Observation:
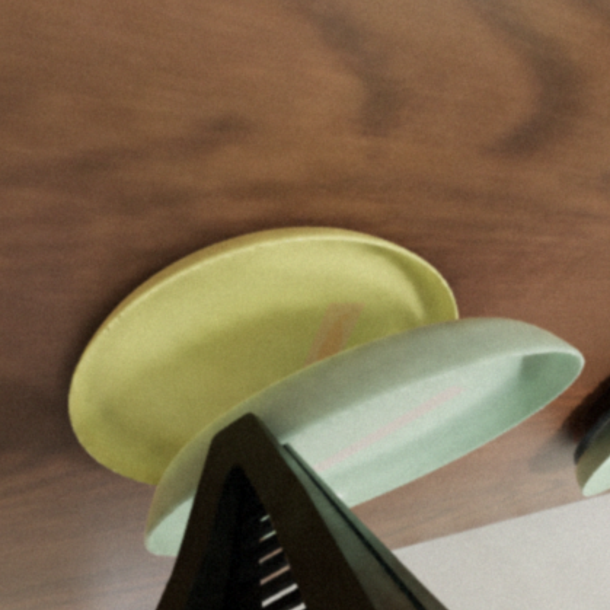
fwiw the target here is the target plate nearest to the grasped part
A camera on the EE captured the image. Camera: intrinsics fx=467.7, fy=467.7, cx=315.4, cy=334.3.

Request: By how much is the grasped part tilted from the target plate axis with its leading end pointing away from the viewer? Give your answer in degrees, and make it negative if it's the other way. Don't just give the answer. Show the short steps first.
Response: Leading end at (351, 422)
20 mm back along its center line: (370, 464)
If it were straight, that would be at (368, 461)
The difference has a component of 3.6 px away from the viewer
At about 0.91 px/mm, that's 3.6 / 0.91 = 4.0 mm
Its back end leans asin(4.0 / 20) = 12° that way, so its leading end points toward the viewer
=> -12
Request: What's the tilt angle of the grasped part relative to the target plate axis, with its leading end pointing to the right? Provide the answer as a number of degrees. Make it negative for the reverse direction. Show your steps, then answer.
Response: Leading end at (351, 422)
20 mm back along its center line: (370, 464)
If it were straight, that would be at (368, 461)
The difference has a component of 1.0 px to the right
At about 2.33 px/mm, that's 1.0 / 2.33 = 0.4 mm
Its back end leans asin(0.4 / 20) = 1° that way, so its leading end points to the left
=> -1
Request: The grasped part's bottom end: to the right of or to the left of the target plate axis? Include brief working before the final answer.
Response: Leading end at (351, 422), target plate at (283, 394)
Gap along the axis ≈ 28.7 mm
Pushed straight in, it lands at (331, 373)
Its miss has a component of 52.6 px to the right
Scale that way ≈ 2.04 px/mm
Offset = 52.6 / 2.04 = 25.8 mm
=> Right
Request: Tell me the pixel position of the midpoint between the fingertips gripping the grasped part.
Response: (243, 431)
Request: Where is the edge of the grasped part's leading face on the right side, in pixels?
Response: (514, 355)
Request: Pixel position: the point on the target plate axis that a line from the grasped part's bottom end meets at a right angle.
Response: (299, 445)
